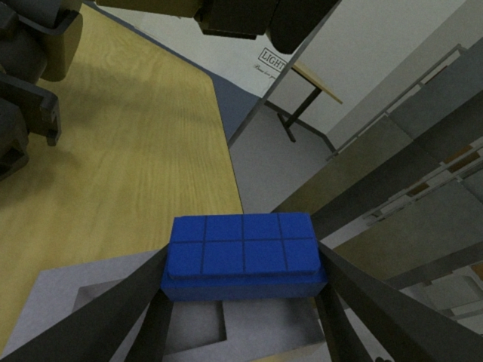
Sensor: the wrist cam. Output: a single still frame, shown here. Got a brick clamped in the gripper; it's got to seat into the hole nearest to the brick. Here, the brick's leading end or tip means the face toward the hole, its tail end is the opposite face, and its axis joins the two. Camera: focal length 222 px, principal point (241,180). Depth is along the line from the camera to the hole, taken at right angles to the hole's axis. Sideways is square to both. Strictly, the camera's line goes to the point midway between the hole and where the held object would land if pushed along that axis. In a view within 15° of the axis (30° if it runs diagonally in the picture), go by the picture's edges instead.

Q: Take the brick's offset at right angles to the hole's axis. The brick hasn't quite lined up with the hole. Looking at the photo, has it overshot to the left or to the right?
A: It has overshot to the right.
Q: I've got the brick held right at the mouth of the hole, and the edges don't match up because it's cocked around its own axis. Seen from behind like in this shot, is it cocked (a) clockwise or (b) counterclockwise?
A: a
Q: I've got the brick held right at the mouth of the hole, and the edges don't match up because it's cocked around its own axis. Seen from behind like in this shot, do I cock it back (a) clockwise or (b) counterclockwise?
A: b
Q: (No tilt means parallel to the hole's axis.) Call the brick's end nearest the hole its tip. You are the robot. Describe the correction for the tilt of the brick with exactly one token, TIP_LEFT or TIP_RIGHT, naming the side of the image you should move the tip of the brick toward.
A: TIP_LEFT
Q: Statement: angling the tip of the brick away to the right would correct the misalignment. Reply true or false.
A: false
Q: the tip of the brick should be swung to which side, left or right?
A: left
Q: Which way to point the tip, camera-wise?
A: Toward the camera.
